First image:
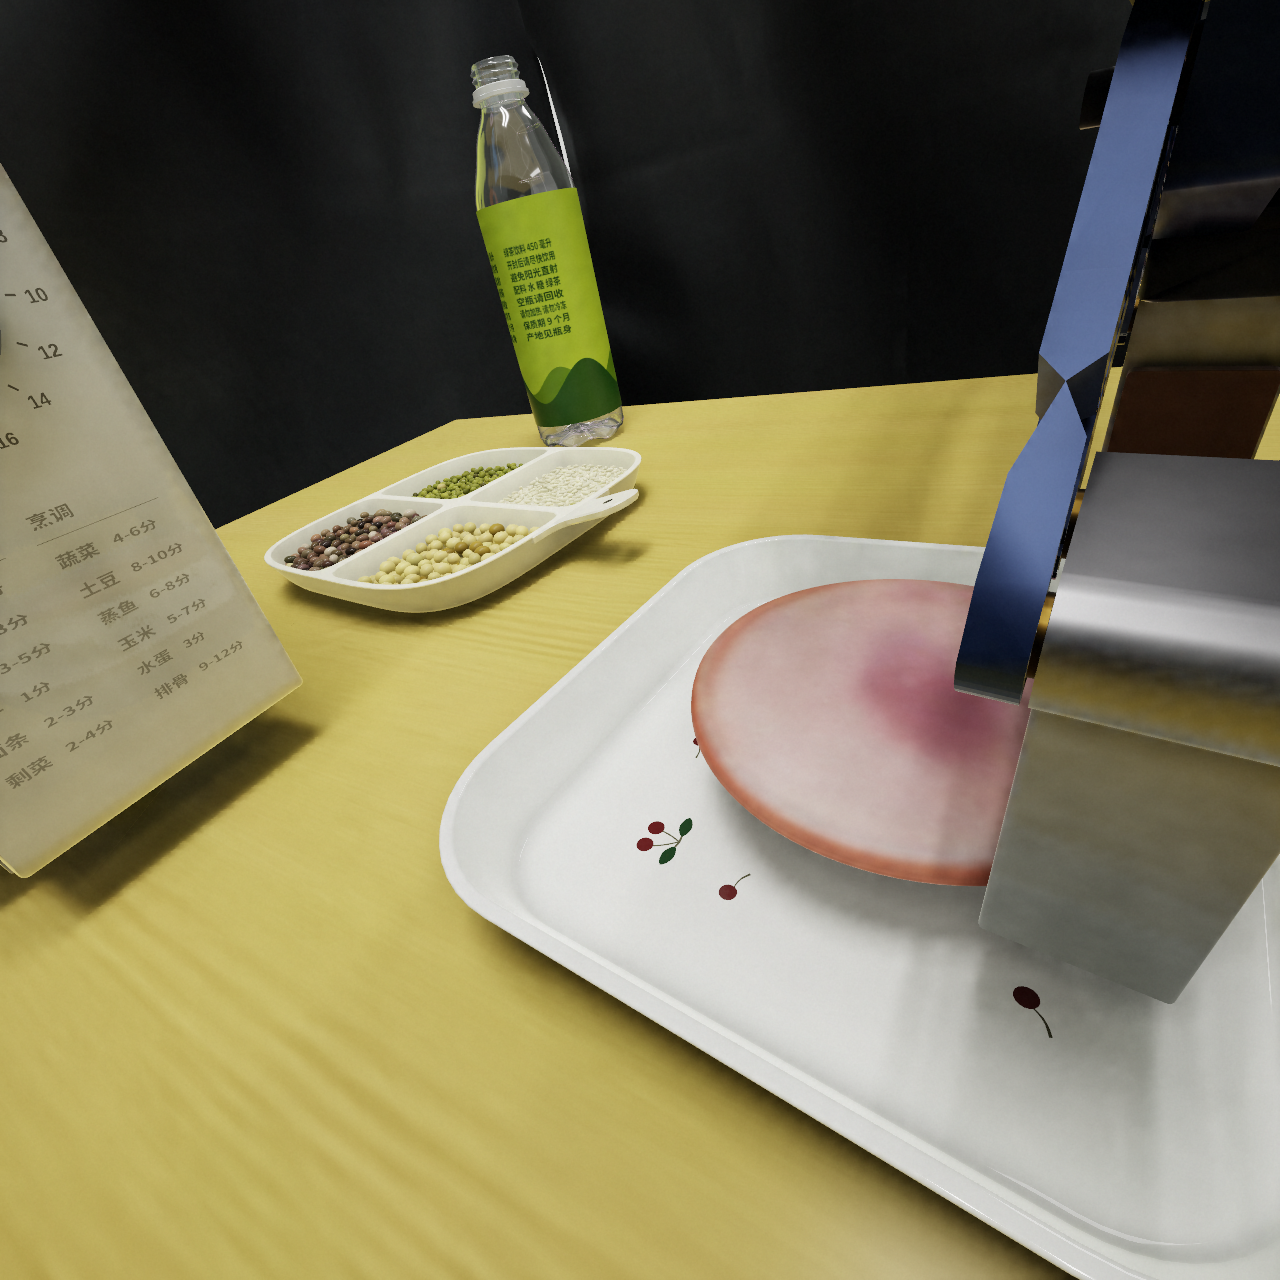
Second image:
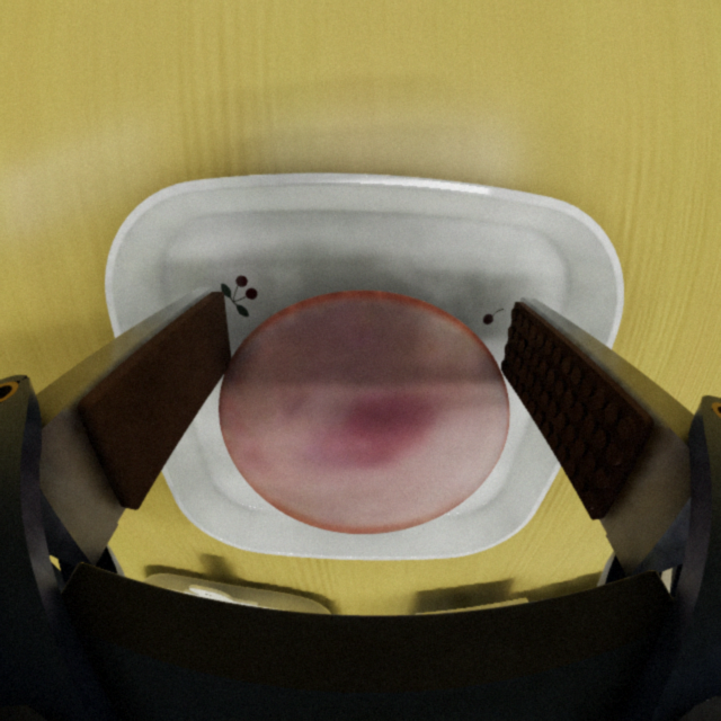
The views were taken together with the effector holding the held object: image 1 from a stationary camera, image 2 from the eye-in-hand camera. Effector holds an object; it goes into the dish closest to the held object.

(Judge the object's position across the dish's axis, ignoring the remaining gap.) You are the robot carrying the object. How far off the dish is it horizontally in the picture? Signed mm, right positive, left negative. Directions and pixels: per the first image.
+6 mm
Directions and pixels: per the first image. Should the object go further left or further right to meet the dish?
left
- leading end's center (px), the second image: [363, 434]
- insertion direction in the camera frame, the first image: [0.20, 0.83, 0.52]
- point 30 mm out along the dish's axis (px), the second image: [361, 521]
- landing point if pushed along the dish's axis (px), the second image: [363, 427]
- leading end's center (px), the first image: [907, 700]
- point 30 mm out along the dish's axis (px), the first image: [876, 578]
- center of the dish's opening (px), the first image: [878, 705]
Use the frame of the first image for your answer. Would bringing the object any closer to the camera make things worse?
Yes
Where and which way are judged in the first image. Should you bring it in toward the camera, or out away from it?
Out away from it
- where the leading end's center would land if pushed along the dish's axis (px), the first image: [907, 713]
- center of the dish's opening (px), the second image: [361, 441]
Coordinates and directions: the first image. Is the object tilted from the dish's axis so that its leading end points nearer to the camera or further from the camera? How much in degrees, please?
1° further
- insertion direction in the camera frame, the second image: [0.00, -0.50, 0.87]
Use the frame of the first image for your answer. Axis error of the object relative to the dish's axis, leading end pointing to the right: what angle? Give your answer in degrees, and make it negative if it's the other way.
-4
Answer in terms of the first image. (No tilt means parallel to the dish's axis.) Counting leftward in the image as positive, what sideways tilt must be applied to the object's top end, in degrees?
4°
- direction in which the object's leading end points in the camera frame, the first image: [0.13, 0.82, 0.56]
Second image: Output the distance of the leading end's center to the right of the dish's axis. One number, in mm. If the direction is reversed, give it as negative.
1
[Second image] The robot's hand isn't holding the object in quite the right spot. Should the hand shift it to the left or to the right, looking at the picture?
It should shift it to the left.
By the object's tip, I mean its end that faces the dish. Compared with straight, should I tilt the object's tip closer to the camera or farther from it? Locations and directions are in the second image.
Closer to the camera.
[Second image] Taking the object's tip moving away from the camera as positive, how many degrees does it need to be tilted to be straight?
-5°
